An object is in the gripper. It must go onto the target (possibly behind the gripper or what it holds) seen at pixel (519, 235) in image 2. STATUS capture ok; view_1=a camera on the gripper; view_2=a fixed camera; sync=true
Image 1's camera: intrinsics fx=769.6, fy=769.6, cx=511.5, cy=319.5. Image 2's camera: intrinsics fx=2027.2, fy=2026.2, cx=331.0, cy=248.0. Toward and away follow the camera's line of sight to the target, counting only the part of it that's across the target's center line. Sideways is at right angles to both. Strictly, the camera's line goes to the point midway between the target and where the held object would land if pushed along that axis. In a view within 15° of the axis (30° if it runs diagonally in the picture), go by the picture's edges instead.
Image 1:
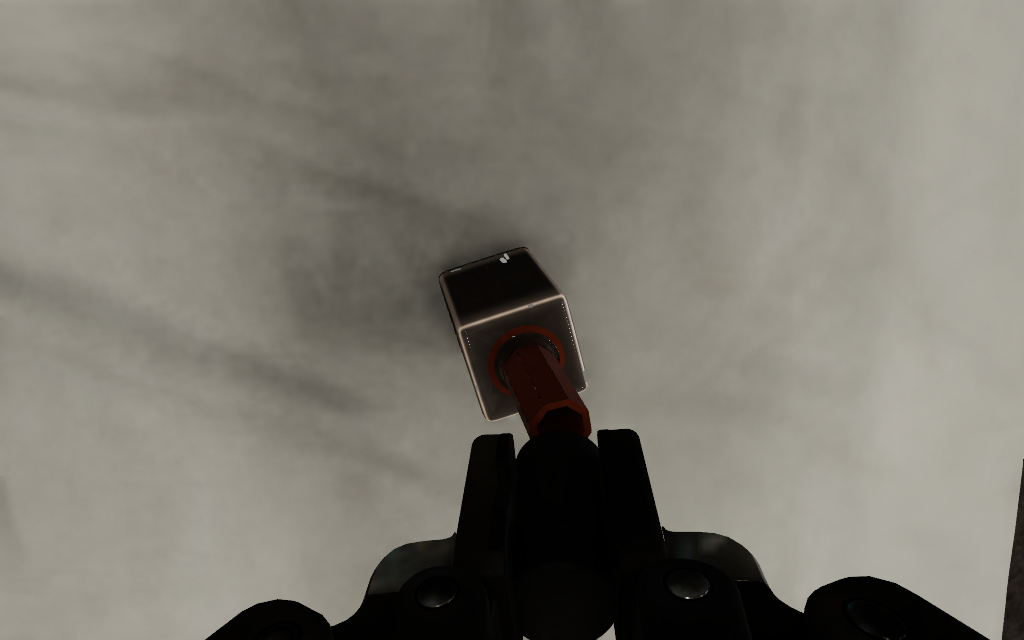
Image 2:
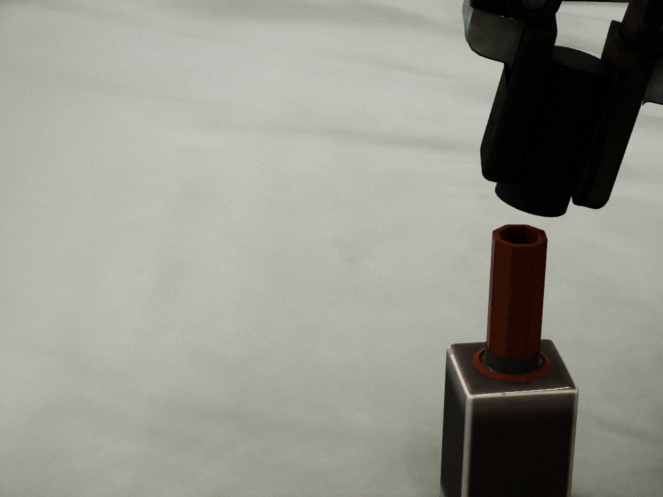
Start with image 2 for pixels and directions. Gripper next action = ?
Tilt the object's back end 13.8° left and 3.8° to the near side, pivoting on its leading end. Shift the object 1.8 mm left and 4.5 mm to the near side. Then push it straight on.
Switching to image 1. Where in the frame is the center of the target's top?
(561, 428)
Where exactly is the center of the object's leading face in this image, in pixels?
(560, 467)
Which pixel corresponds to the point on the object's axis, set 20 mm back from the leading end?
(560, 539)
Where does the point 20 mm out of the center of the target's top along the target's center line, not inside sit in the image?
(590, 484)
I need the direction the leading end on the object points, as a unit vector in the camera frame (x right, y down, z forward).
[0.05, -0.41, 0.91]
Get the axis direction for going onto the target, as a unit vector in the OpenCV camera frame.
[-0.19, -0.34, 0.92]
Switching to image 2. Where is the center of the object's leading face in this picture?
(530, 201)
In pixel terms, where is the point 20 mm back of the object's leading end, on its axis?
(556, 120)
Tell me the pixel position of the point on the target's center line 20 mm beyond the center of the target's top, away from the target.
(524, 153)
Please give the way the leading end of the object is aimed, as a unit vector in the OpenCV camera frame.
[-0.26, 0.89, 0.38]
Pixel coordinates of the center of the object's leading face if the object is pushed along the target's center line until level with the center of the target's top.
(528, 227)
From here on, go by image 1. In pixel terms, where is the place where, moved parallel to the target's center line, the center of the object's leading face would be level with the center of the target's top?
(551, 449)
